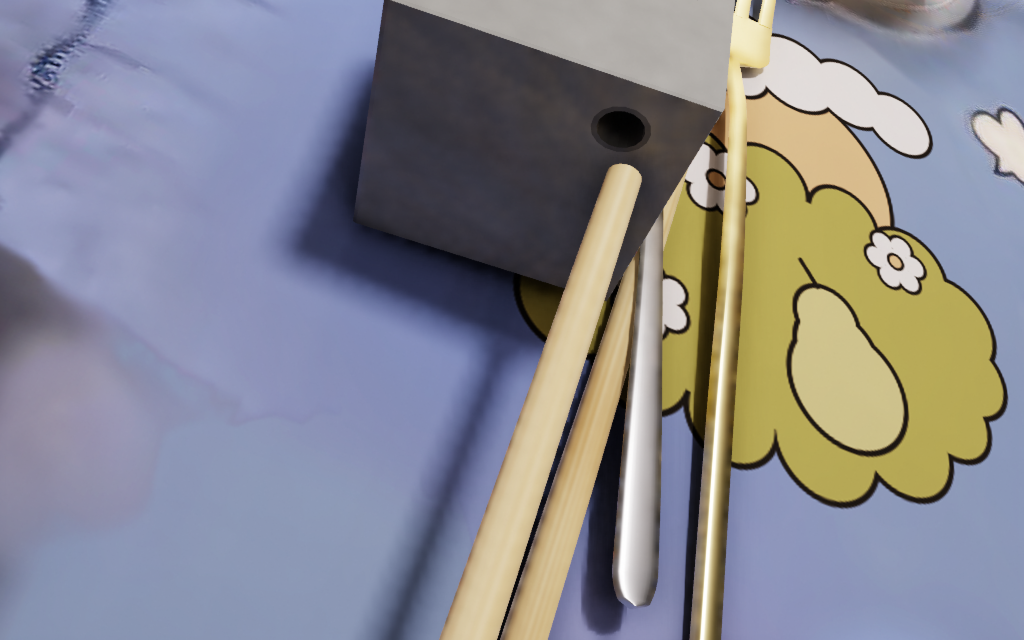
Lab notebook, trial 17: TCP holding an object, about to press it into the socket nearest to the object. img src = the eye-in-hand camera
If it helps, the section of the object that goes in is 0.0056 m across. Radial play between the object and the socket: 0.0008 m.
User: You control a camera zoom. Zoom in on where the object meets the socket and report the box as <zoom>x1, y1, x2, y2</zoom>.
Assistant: <zoom>500, 50, 730, 280</zoom>
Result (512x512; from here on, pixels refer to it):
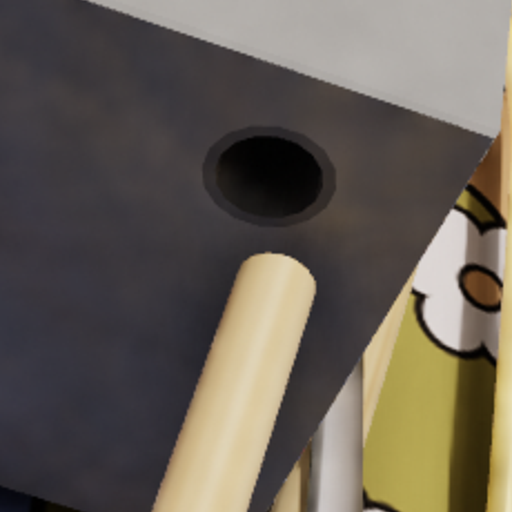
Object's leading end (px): (279, 274)
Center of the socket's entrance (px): (268, 177)
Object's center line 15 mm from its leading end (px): (223, 439)
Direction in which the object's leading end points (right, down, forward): [0.31, -0.79, 0.53]
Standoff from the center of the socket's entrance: 3.7 mm
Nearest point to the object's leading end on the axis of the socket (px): (261, 216)
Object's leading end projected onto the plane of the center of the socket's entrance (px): (286, 236)

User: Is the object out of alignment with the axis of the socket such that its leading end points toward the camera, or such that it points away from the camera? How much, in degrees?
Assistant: 0°

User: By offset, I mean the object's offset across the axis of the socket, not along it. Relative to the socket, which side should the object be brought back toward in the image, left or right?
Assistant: Left

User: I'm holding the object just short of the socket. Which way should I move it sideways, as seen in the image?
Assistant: Left.

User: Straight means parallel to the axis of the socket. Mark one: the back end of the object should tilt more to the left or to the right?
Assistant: right

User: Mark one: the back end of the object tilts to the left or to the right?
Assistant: left

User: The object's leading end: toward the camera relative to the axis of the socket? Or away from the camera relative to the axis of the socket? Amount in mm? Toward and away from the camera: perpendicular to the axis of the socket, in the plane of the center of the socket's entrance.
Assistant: Away, 5.0 mm

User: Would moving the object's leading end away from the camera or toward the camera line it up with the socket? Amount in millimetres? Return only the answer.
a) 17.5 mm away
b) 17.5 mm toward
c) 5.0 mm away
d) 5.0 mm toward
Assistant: d
